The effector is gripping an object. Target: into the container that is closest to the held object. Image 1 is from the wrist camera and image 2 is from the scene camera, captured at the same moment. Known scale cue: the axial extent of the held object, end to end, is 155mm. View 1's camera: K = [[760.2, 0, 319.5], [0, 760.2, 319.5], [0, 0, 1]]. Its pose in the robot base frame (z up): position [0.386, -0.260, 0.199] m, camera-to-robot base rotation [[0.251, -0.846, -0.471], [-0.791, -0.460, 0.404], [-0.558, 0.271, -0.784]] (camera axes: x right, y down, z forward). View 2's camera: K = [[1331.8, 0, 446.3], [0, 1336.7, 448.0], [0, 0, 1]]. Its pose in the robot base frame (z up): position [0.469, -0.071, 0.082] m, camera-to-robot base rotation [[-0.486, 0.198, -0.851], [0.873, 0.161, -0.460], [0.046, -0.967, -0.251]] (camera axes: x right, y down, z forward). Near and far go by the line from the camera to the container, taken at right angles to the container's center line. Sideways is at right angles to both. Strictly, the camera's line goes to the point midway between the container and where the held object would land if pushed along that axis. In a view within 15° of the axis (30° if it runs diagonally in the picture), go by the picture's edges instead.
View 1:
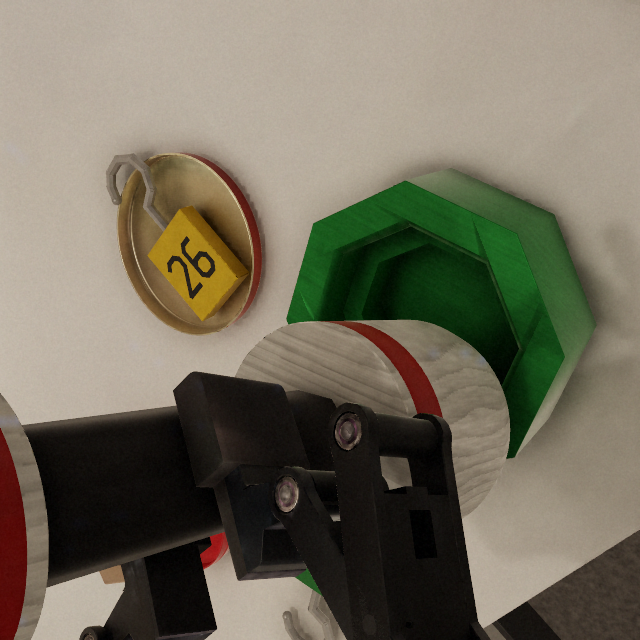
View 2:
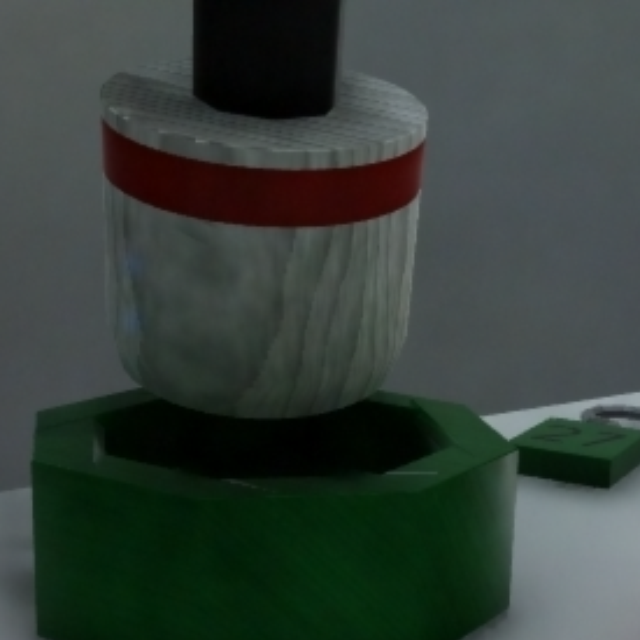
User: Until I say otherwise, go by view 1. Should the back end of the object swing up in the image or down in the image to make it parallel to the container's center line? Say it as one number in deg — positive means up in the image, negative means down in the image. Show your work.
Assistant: Leading end at [422, 420]
50 mm back along its center line: [296, 448]
If it were straight, that would be at [313, 511]
The difference has a component of 61.2 px up in the image
At about 4.89 px/mm, that's 61.2 / 4.89 = 12.5 mm
Its back end leans asin(12.5 / 50) = 14° that way, so its leading end points down in the image
So: -14
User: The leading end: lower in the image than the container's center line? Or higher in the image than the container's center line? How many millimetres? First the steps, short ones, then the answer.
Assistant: Leading end at [422, 420], container at [409, 335]
Gap along the axis ≈ 8.7 mm
Pushed straight in, it lands at [437, 408]
Its miss has a component of 75.5 px down in the image
Scale that way ≈ 3.78 px/mm
Offset = 75.5 / 3.78 = 20.0 mm
So: 20.0 mm lower
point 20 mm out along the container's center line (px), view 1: [371, 359]
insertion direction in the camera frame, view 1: [0.56, -0.27, 0.78]
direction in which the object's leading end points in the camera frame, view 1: [0.63, -0.01, 0.78]
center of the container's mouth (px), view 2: [272, 429]
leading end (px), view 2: [257, 353]
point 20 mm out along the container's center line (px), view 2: [274, 309]
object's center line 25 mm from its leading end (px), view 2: [262, 221]
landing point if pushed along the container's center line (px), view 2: [257, 401]
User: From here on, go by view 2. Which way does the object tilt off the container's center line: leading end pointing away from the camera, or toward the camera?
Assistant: away
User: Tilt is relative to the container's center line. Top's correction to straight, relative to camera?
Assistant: 15° away from the camera.
